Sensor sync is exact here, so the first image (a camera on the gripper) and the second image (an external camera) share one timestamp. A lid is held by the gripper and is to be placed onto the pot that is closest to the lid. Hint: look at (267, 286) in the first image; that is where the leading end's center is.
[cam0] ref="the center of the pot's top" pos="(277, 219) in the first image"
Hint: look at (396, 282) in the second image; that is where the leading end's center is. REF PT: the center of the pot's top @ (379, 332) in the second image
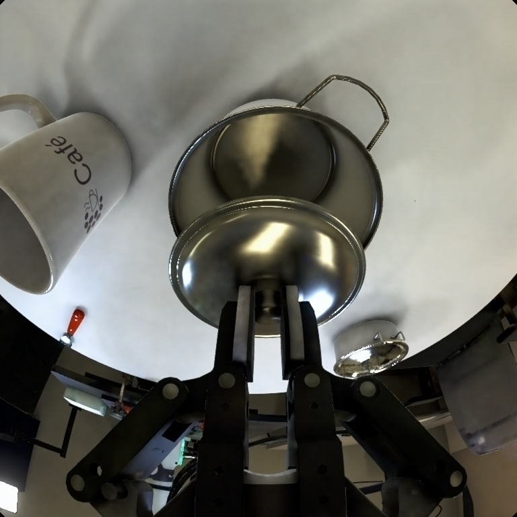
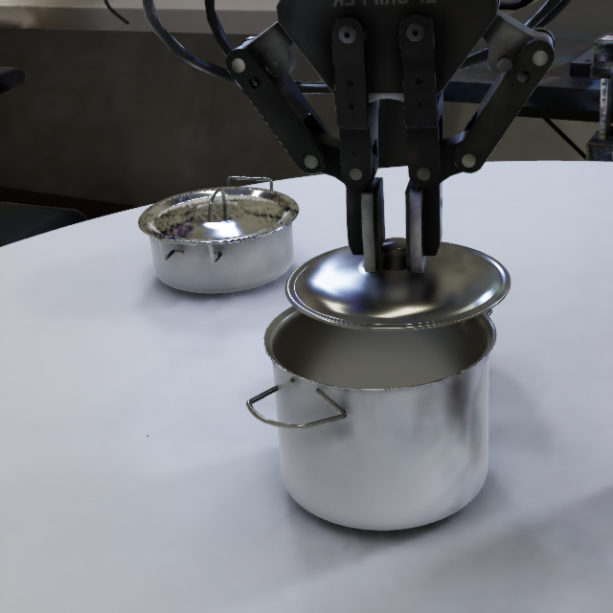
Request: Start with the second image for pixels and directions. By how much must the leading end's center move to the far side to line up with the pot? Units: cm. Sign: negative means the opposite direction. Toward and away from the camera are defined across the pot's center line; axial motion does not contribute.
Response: -3.17

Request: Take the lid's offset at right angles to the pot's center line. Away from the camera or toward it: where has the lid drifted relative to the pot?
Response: Away from it

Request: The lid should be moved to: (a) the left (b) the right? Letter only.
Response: a

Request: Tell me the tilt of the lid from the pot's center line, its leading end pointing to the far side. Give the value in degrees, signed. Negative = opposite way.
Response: 0

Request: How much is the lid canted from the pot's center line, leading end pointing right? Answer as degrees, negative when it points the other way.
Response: 1
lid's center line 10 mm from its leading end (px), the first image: (268, 302)
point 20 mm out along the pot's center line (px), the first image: (279, 249)
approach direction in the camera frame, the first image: [0.02, -0.66, 0.75]
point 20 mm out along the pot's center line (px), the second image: (377, 288)
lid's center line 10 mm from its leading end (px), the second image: (396, 260)
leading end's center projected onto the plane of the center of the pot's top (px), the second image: (397, 300)
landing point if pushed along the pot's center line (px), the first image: (267, 273)

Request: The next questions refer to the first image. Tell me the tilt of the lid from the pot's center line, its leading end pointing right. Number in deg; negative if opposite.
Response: -1
